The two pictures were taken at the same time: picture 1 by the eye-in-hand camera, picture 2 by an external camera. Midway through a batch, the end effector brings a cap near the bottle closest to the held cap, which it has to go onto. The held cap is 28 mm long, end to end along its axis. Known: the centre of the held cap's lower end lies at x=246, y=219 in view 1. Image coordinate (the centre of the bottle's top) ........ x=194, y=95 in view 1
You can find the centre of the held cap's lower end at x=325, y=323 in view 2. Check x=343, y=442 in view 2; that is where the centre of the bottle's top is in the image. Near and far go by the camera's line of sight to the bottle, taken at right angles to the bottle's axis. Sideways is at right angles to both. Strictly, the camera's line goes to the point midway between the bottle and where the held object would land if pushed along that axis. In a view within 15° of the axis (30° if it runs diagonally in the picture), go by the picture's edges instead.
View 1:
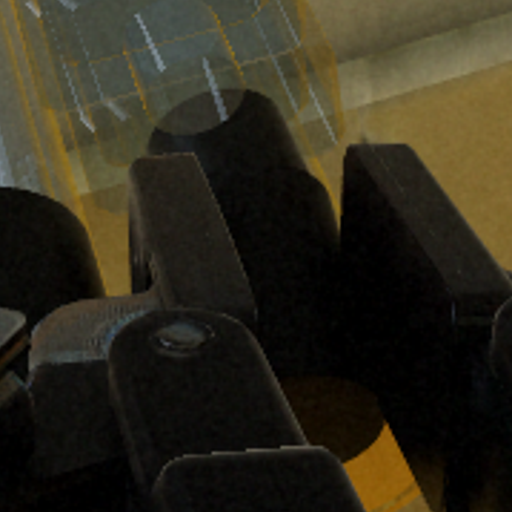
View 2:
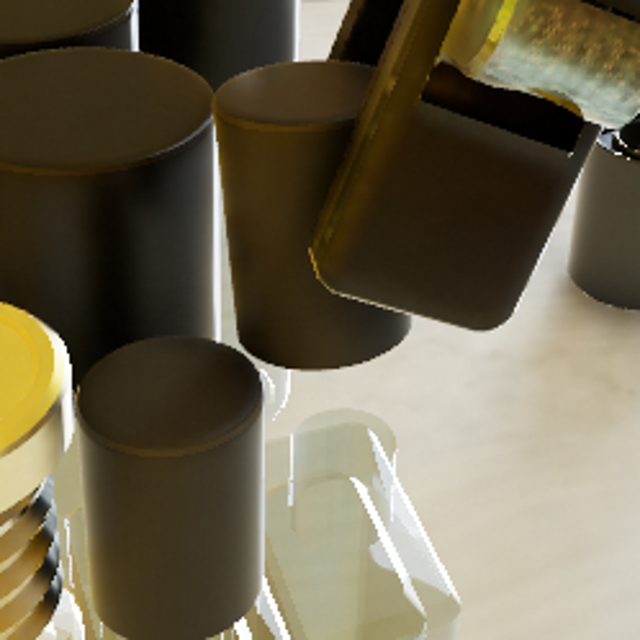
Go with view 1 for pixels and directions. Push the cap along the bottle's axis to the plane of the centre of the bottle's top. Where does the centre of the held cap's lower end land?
x=202, y=112
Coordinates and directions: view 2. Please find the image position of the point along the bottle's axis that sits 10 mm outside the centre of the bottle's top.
x=346, y=375
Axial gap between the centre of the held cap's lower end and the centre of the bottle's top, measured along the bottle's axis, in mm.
18.5 mm
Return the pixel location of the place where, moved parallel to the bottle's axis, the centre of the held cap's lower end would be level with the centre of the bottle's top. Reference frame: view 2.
x=321, y=451
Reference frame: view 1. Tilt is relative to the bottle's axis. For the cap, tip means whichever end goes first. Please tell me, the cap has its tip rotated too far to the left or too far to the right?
Too far to the right.
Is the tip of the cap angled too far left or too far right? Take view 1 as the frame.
Too far right
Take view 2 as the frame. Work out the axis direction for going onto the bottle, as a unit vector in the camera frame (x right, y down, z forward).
[-0.10, 0.87, 0.48]
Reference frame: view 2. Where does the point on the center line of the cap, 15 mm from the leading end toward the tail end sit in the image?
x=316, y=199
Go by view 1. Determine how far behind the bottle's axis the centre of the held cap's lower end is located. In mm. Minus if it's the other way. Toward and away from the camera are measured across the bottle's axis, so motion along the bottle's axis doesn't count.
3.0
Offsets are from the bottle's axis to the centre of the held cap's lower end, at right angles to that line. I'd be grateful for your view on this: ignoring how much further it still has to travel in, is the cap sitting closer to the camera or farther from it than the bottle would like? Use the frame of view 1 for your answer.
farther
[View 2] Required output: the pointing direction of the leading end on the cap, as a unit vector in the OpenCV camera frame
[0.01, 0.91, 0.41]
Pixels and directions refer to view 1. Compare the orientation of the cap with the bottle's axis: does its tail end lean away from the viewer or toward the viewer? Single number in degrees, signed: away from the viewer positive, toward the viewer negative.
2.2
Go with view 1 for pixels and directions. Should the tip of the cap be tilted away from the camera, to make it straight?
Yes
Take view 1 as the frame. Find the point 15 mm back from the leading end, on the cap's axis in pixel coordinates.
x=270, y=329
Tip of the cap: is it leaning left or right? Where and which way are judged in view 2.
Right.
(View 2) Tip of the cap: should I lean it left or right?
Left.
